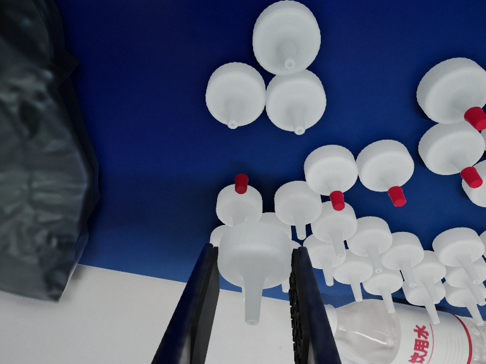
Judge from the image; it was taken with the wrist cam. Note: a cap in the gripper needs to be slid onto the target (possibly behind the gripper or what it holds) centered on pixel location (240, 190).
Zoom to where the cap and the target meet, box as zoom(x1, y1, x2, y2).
zoom(170, 130, 350, 310)
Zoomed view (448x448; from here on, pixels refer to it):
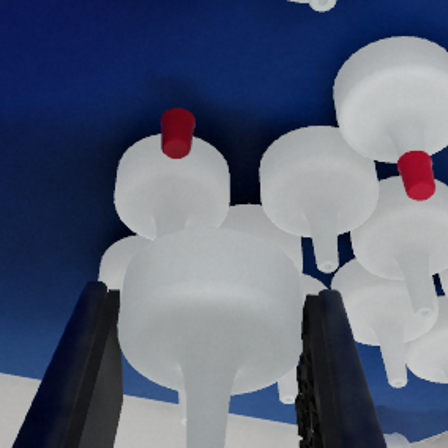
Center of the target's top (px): [176, 149]
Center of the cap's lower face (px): [212, 286]
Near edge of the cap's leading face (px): [216, 226]
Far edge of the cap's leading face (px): [209, 340]
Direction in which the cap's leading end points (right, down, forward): [0.06, -0.65, 0.76]
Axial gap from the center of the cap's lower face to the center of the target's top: 42 mm
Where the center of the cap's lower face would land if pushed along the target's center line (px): [214, 137]
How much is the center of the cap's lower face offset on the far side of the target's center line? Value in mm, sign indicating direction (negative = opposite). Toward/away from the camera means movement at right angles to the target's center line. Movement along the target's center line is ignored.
-4
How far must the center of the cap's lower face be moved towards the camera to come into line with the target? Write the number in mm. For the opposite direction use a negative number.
-4
